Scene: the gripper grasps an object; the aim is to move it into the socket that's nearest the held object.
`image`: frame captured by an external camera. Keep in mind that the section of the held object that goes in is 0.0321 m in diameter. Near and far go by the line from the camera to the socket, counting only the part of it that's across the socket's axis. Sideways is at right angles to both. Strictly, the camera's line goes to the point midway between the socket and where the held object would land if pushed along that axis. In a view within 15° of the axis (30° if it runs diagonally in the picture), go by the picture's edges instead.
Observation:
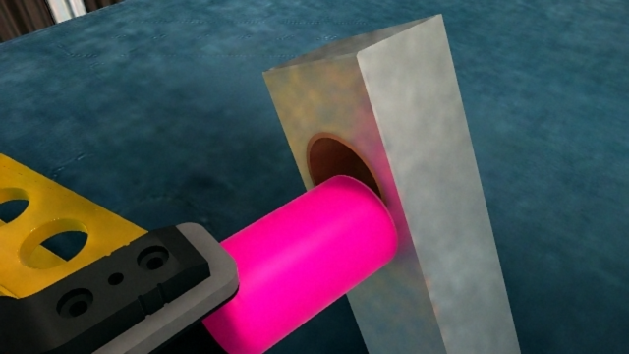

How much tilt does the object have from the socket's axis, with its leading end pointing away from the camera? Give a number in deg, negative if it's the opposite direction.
4
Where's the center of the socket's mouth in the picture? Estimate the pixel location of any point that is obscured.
[343, 185]
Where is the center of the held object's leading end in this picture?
[358, 220]
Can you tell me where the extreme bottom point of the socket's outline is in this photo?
[373, 229]
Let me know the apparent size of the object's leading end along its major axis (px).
102
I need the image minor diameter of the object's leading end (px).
57
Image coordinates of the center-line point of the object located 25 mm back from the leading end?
[299, 262]
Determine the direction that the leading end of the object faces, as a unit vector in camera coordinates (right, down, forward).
[0.72, -0.43, 0.54]
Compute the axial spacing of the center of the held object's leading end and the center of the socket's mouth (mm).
2
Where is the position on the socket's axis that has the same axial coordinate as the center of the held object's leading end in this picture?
[339, 187]
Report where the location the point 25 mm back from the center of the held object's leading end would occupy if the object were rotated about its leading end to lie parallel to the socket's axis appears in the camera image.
[297, 263]
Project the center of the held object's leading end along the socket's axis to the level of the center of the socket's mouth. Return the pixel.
[362, 217]
